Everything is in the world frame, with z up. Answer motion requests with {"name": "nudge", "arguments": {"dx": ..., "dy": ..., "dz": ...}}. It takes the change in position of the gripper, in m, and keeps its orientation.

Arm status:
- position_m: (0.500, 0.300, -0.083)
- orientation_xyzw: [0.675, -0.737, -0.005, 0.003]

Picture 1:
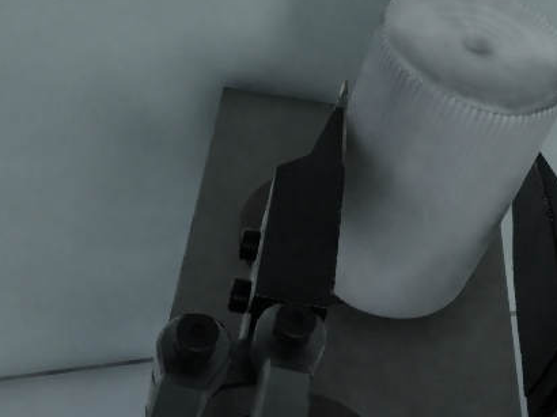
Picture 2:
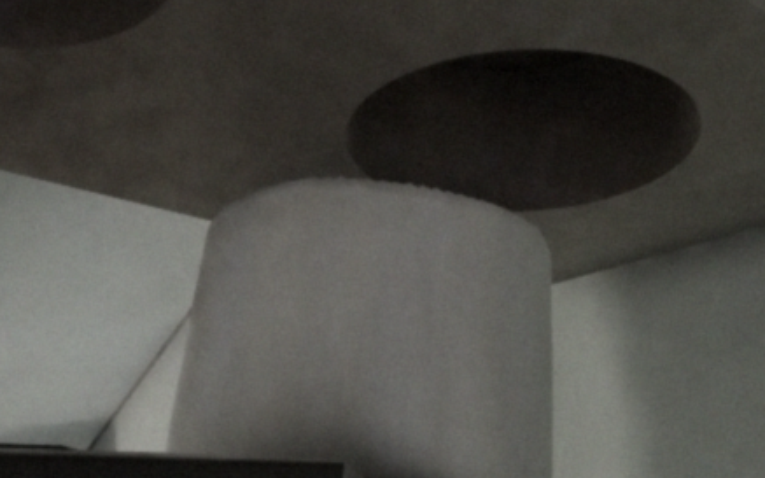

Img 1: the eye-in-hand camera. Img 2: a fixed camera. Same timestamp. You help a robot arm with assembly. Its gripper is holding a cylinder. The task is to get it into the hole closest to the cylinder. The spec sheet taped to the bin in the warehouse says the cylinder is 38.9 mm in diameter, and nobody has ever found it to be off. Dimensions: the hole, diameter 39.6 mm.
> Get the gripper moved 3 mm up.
{"name": "nudge", "arguments": {"dx": 0.000, "dy": 0.000, "dz": 0.003}}
